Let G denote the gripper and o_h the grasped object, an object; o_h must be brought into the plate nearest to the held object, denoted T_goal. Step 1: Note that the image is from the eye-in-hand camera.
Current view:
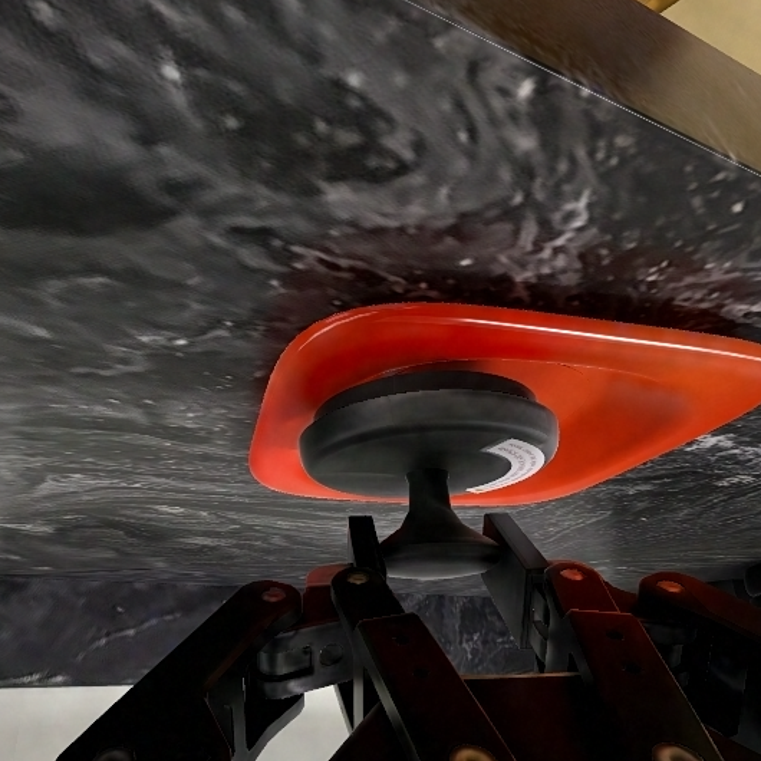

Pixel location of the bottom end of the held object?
(422, 420)

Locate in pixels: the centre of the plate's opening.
(471, 449)

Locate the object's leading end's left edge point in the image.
(316, 431)

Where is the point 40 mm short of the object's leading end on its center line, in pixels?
(433, 552)

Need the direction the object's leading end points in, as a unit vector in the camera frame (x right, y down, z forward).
[-0.02, -0.94, 0.34]

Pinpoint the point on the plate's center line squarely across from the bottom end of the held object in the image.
(472, 453)

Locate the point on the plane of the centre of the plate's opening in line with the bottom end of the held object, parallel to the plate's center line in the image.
(422, 415)

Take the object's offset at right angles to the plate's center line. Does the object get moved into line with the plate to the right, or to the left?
right

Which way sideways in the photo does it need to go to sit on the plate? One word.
right

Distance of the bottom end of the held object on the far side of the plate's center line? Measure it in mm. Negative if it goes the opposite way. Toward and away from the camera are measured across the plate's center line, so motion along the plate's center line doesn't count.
-34.4

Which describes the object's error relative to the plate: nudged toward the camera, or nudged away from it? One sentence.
It's nudged toward the camera.

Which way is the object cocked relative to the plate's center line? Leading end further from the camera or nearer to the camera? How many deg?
Nearer, 1.7°

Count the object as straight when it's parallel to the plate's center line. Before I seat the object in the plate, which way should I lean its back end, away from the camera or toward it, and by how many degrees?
Toward the camera, by 1.7 degrees.
